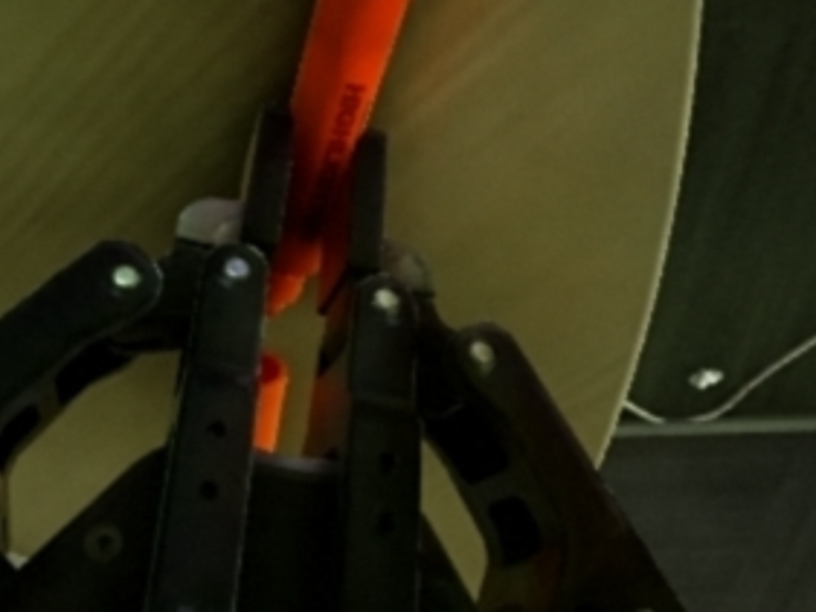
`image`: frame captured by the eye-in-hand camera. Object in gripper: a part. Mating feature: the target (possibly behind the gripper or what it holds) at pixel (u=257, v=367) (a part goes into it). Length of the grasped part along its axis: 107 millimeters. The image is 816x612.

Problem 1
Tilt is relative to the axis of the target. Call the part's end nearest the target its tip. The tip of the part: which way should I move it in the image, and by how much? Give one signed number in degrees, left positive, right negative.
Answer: -7°
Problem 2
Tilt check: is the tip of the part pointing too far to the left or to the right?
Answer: left
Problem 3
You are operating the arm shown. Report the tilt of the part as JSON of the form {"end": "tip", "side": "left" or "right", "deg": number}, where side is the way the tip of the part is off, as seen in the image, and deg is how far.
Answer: {"end": "tip", "side": "left", "deg": 7}
